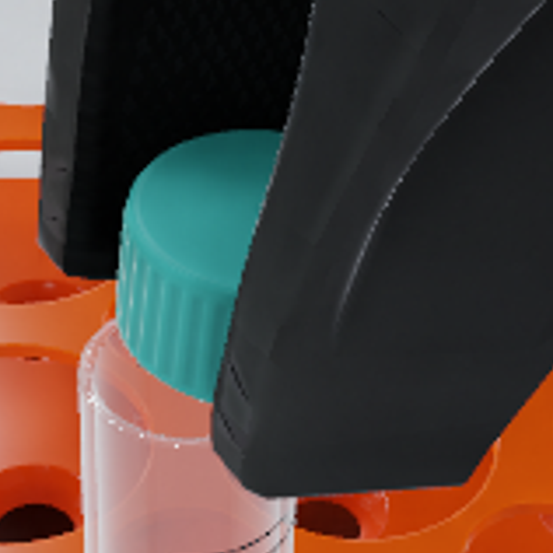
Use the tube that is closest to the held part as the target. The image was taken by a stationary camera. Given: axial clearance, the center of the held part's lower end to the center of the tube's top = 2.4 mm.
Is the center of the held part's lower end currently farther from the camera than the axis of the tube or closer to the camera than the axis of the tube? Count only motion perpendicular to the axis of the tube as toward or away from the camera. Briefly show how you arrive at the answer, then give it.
Bottom at (257, 320), tube at (190, 370)
Gap along the axis ≈ 2.4 mm
Pushed straight on, it lands at (256, 343)
Its miss has a component of 28.5 px farther from the camera
Scale that way ≈ 8.91 px/mm
Offset = 28.5 / 8.91 = 3.2 mm
So: farther
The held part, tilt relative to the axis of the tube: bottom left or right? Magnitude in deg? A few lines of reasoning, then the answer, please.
Bottom at (257, 320)
10 mm back along its center line: (269, 216)
If it were straight, that would be at (261, 218)
The difference has a component of 8.0 px right
At about 13.64 px/mm, that's 8.0 / 13.64 = 0.6 mm
Its tail end leans asin(0.6 / 10) = 3° that way, so its bottom points left
So: 3 deg left
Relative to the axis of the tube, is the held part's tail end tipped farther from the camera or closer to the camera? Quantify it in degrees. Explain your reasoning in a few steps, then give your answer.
If it were straight, the held part would be seen about 48° from end-on
It's seen about 50° from end-on
Its tail end leans 50 - 48 = 2° farther from the camera, so its bottom points closer to the camera
So: 2 deg farther
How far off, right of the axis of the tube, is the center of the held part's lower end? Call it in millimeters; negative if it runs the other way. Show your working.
Bottom at (257, 320), tube at (190, 370)
Gap along the axis ≈ 2.4 mm
Pushed straight on, it lands at (256, 343)
Its miss has a component of 66.1 px right
Scale that way ≈ 13.22 px/mm
Offset = 66.1 / 13.22 = 5.0 mm
So: 5.0
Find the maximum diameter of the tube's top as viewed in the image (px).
222
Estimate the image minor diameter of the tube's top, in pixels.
150
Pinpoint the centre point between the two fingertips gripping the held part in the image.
(232, 367)
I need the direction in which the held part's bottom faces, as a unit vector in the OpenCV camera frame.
[-0.13, 0.77, 0.62]
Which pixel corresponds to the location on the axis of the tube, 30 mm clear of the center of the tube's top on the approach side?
(194, 47)
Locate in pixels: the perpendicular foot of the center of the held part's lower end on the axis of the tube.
(190, 347)
